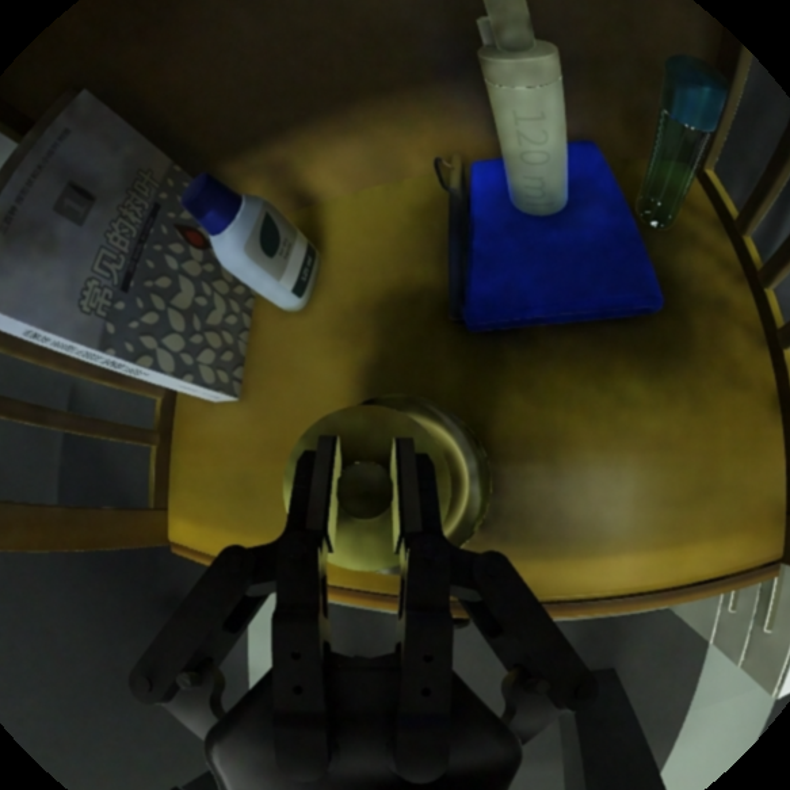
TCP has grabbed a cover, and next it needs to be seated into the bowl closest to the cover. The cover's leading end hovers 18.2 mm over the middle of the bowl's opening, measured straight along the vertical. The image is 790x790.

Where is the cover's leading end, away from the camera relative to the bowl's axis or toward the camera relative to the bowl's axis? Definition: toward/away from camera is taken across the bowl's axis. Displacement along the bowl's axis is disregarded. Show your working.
Leading end at (366, 488), bowl at (388, 485)
Gap along the axis ≈ 18.2 mm
Pushed straight in, it lands at (381, 487)
Its miss has a component of 7.1 px away from the camera
Scale that way ≈ 1.94 px/mm
Offset = 7.1 / 1.94 = 3.7 mm
Answer: Away
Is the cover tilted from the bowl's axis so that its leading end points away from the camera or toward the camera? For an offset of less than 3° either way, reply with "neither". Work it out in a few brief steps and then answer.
If it were straight, the cover would be seen about 24° from end-on
It's seen about 2° from end-on
Its rear end leans 24 - 2 = 22° toward the camera, so its leading end points away from the camera
Answer: Away
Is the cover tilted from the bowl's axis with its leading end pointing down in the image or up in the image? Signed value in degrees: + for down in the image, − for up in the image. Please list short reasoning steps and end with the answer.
Leading end at (366, 488)
20 mm back along its center line: (365, 489)
If it were straight, that would be at (345, 489)
The difference has a component of 1.1 px down in the image
At about 2.59 px/mm, that's 1.1 / 2.59 = 0.4 mm
Its rear end leans asin(0.4 / 20) = 1° that way, so its leading end points up in the image
Answer: -1
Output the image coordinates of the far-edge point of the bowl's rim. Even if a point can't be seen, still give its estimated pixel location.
(314, 488)
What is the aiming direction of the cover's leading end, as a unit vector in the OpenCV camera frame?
[-0.03, 0.23, 0.97]
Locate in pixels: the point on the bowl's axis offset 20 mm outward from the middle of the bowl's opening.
(372, 485)
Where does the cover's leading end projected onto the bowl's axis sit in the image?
(374, 485)
